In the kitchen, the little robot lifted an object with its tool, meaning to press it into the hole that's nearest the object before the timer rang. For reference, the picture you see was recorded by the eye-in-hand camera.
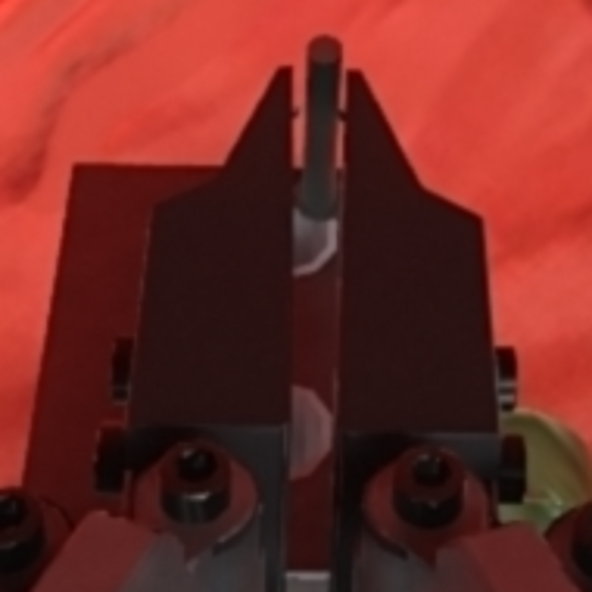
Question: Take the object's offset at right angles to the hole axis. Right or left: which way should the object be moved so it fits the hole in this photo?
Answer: left

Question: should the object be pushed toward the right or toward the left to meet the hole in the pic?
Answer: toward the left

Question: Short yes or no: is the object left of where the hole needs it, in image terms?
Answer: No

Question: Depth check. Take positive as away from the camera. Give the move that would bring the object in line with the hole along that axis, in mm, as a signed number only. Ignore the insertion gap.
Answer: -2.0

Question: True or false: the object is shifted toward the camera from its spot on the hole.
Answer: False

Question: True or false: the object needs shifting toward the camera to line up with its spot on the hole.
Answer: True
